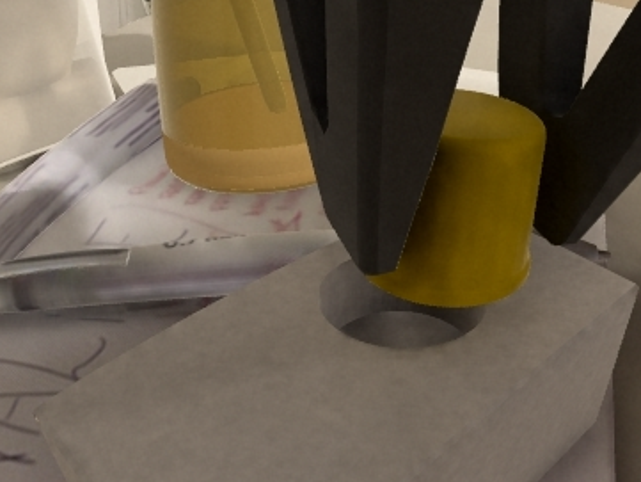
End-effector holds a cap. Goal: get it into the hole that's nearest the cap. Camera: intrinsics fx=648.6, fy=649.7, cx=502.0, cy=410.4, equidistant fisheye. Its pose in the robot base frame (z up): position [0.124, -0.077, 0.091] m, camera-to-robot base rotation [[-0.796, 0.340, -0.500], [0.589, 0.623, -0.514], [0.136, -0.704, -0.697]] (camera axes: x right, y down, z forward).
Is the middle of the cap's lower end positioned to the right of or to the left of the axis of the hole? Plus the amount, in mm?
4.8 mm right

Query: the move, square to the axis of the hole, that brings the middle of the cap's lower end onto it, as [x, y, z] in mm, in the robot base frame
[2.3, -5.2, 0.0]

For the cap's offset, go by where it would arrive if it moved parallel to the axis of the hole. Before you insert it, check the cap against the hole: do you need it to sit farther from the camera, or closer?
Farther

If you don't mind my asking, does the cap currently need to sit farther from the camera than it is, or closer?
farther

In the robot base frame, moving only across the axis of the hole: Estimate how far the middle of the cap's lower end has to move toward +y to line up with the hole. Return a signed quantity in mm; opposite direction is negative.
-5.2

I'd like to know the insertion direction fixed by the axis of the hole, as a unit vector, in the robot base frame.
[0.00, 0.00, -1.00]
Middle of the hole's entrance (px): (403, 293)
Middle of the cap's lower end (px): (442, 256)
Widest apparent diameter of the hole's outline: 170 px
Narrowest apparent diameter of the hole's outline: 98 px
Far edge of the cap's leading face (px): (444, 215)
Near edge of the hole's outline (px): (397, 348)
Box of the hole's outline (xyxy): [317, 249, 487, 348]
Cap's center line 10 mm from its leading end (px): (451, 184)
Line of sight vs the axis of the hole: 55°
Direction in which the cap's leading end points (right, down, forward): [-0.15, 0.70, 0.70]
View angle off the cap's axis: 58°
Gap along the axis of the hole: 8.3 mm
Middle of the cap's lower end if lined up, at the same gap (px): (406, 241)
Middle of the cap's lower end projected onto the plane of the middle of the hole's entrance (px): (437, 309)
